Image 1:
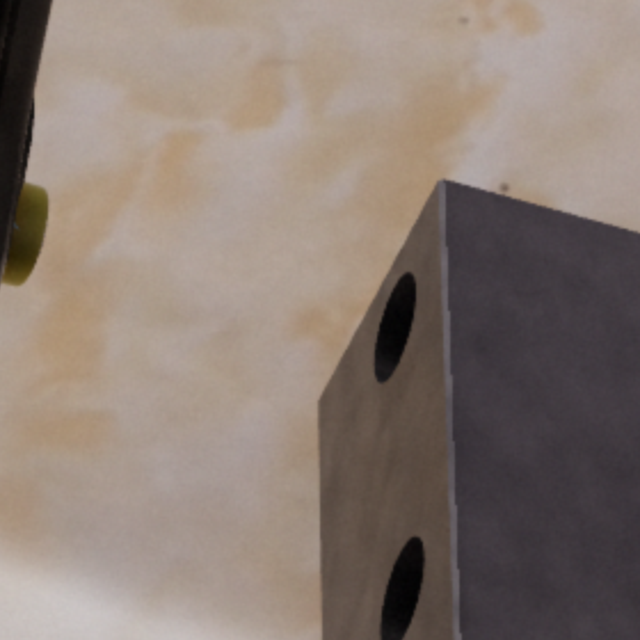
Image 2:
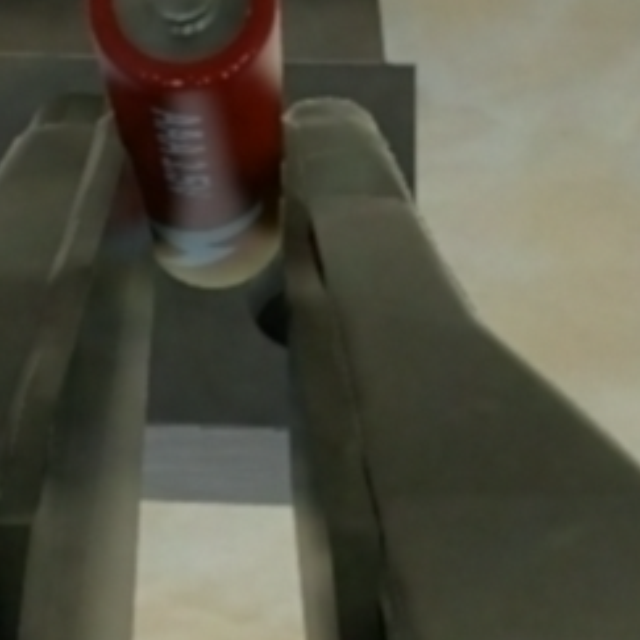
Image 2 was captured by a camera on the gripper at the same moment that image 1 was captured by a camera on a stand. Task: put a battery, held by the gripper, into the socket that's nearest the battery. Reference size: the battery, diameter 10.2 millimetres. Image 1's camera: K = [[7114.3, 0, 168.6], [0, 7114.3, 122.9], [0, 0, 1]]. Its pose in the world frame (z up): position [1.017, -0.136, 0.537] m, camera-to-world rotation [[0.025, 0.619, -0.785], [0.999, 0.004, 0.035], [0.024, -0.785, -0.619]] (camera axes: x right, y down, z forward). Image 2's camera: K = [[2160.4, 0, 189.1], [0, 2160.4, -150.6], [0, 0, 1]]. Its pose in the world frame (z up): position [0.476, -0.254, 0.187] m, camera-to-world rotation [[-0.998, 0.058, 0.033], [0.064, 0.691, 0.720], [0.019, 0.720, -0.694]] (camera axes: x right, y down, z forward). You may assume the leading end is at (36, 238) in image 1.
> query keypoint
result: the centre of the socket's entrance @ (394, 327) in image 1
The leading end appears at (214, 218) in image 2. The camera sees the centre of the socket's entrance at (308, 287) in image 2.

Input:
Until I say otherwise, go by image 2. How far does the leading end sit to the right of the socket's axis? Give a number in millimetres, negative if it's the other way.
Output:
-7
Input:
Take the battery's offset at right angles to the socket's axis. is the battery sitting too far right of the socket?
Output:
no
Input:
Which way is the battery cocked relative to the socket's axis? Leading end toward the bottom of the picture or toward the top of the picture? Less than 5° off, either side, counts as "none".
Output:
none
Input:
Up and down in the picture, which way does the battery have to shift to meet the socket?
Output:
Up
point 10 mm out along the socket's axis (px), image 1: (301, 302)
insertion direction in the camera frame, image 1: [0.94, 0.26, 0.23]
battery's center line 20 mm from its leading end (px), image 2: (201, 131)
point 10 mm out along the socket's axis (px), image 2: (308, 259)
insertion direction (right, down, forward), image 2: [0.05, 0.42, 0.91]
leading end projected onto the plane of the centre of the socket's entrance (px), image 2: (234, 339)
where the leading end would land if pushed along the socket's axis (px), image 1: (413, 340)
